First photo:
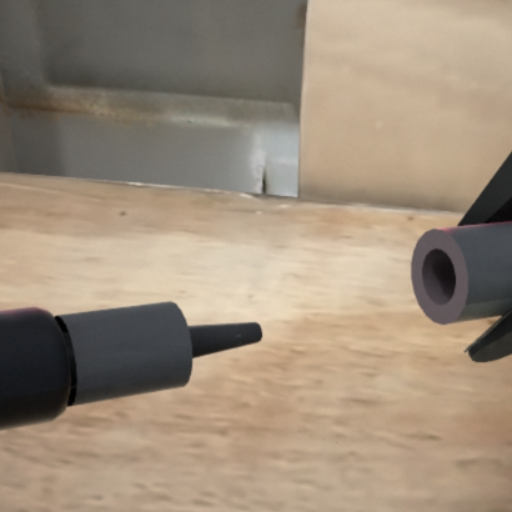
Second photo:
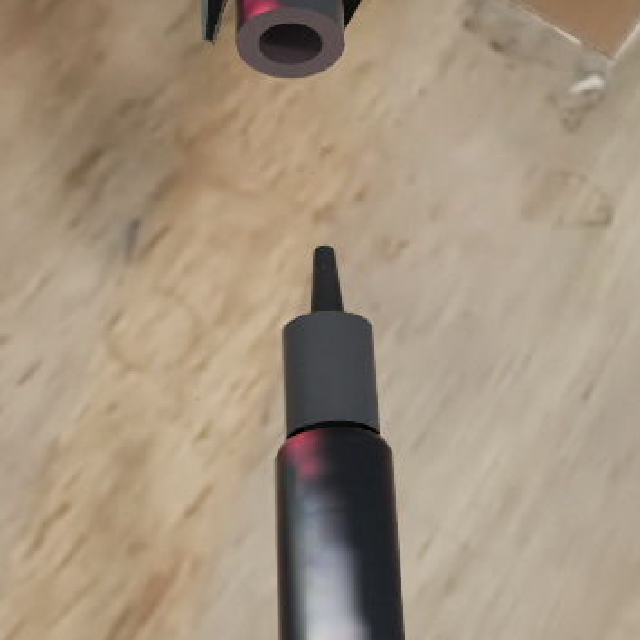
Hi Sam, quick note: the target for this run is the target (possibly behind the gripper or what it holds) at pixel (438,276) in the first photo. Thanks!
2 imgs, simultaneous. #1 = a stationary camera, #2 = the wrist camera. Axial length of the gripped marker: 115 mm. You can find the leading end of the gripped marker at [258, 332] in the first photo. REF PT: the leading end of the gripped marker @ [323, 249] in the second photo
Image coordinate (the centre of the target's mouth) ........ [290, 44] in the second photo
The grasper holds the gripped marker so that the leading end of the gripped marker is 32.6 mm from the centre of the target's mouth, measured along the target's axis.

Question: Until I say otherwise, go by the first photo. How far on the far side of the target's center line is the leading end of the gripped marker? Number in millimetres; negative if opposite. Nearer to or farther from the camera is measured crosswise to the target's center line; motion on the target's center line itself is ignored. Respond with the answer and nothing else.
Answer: 0

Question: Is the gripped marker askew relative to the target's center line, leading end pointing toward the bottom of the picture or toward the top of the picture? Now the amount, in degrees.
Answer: up, 0.2°

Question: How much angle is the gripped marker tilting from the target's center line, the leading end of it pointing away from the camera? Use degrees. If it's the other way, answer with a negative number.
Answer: -0.6
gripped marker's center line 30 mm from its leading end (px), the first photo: [41, 364]
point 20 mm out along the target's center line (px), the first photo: [330, 290]
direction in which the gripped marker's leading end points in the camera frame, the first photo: [0.82, -0.12, 0.56]
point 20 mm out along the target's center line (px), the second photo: [295, 158]
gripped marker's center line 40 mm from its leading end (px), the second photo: [337, 538]
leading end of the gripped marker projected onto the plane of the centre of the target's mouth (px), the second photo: [313, 58]
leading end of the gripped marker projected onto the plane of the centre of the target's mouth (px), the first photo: [444, 305]
